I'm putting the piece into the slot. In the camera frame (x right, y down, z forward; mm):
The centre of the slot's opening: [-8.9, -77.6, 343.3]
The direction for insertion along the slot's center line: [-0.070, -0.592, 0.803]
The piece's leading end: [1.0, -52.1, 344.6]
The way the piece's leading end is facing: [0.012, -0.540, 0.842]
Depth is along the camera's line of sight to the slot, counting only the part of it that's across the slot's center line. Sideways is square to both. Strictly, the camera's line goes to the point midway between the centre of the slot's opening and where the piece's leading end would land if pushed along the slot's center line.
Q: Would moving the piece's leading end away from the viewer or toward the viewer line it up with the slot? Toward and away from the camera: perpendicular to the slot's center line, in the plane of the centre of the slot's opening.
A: toward
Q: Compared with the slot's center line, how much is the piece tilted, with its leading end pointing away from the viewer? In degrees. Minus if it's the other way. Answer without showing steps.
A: 4
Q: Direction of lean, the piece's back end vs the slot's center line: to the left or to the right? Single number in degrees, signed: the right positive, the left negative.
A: -4
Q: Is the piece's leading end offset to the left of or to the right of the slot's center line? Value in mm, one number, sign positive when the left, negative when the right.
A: -6.4
